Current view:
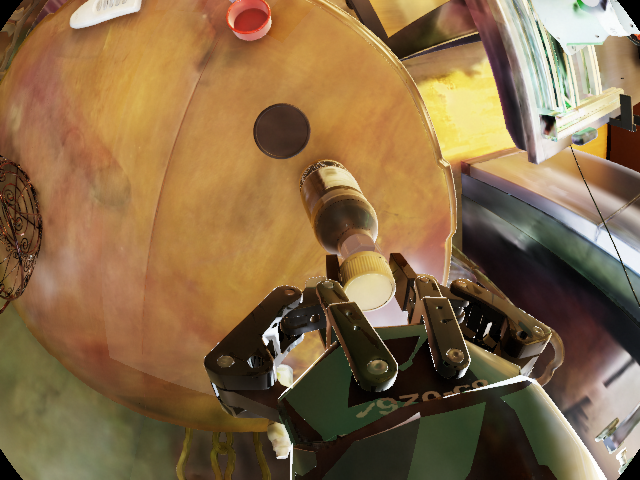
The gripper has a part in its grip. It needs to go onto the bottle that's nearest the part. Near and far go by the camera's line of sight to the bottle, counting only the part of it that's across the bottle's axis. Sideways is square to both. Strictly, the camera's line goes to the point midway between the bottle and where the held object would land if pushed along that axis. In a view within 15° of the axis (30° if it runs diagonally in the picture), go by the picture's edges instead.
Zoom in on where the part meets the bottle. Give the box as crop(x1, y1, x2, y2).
crop(320, 210, 420, 310)
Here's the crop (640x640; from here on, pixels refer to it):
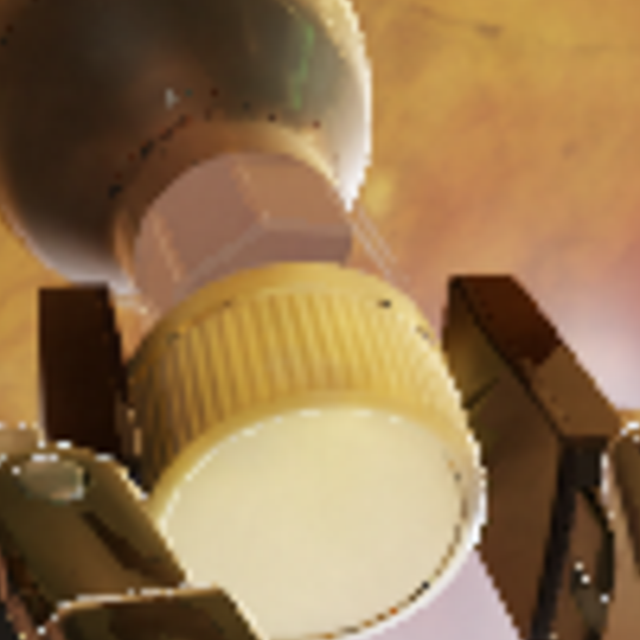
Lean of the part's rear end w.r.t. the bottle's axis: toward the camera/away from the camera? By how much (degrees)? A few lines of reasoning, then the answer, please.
If it were straight, the part would be seen about 38° from end-on
It's seen about 39° from end-on
Its rear end leans 39 - 38 = 1° away from the camera, so its leading end points toward the camera
Answer: away, 1 deg
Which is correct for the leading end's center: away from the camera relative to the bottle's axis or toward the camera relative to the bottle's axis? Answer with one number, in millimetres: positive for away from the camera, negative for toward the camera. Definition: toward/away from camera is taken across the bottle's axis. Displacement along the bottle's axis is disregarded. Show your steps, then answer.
Leading end at (281, 403), bottle at (289, 332)
Gap along the axis ≈ 9.0 mm
Pushed straight on, it lands at (258, 355)
Its miss has a component of 6.9 px away from the camera
Scale that way ≈ 7.84 px/mm
Offset = 6.9 / 7.84 = 0.9 mm
Answer: 0.9
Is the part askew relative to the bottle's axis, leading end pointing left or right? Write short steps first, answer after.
Leading end at (281, 403)
20 mm back along its center line: (315, 538)
If it were straight, that would be at (338, 526)
The difference has a component of 26.3 px left
At about 11.2 px/mm, that's 26.3 / 11.2 = 2.3 mm
Its rear end leans asin(2.3 / 20) = 7° that way, so its leading end points right
Answer: right
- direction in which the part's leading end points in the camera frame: [-0.02, -0.51, 0.86]
